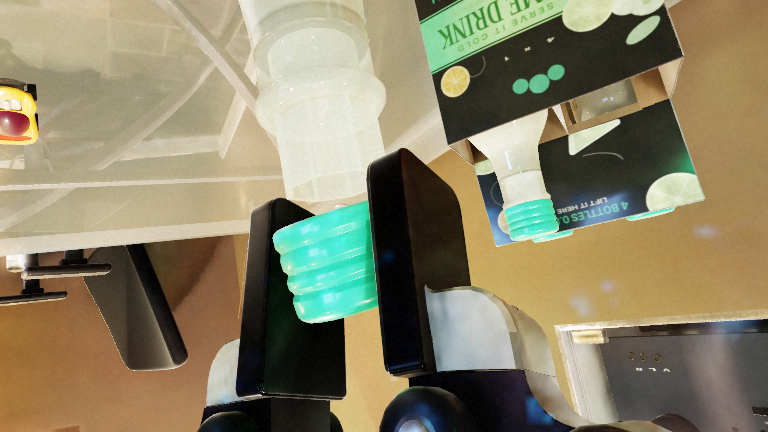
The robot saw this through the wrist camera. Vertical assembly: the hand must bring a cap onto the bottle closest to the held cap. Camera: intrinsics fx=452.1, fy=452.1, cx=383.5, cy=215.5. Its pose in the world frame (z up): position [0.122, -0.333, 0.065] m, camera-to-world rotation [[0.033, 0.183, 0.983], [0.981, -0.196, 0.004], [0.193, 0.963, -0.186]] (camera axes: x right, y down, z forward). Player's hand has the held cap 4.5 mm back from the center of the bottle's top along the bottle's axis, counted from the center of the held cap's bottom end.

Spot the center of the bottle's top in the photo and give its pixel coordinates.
(336, 186)
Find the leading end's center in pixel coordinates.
(337, 213)
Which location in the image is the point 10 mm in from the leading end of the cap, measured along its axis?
(353, 263)
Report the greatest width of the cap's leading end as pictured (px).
136 px
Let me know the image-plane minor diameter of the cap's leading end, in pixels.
8 px
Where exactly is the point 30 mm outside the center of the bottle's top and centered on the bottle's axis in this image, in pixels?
(366, 349)
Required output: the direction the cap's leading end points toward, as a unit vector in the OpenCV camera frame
[-0.31, -0.95, 0.02]
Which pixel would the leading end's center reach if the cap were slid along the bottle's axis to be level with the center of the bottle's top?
(333, 190)
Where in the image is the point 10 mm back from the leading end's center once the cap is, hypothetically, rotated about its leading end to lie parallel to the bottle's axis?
(346, 264)
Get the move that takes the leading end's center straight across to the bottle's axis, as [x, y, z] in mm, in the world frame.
[-2.2, 1.0, 0.0]
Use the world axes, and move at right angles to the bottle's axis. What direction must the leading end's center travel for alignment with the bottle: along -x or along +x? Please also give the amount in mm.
-x, 2.2 mm
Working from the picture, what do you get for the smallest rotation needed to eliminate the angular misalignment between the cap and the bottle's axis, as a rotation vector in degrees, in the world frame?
[7, -9, 0]
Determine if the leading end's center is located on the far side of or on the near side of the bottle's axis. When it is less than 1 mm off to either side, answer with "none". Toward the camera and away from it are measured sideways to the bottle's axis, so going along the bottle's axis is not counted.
far side
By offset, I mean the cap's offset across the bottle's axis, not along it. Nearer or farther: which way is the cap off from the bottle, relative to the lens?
Farther
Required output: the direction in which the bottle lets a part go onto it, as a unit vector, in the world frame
[0.00, 0.00, -1.00]
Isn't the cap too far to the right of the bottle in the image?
No
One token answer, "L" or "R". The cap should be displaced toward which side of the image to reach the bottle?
R
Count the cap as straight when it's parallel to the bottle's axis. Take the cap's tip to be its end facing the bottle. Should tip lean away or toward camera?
away
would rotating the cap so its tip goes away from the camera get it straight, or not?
yes
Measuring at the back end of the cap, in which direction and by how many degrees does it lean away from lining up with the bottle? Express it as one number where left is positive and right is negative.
-7°
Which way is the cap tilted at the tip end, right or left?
Left
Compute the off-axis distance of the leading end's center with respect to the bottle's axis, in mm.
2.4 mm
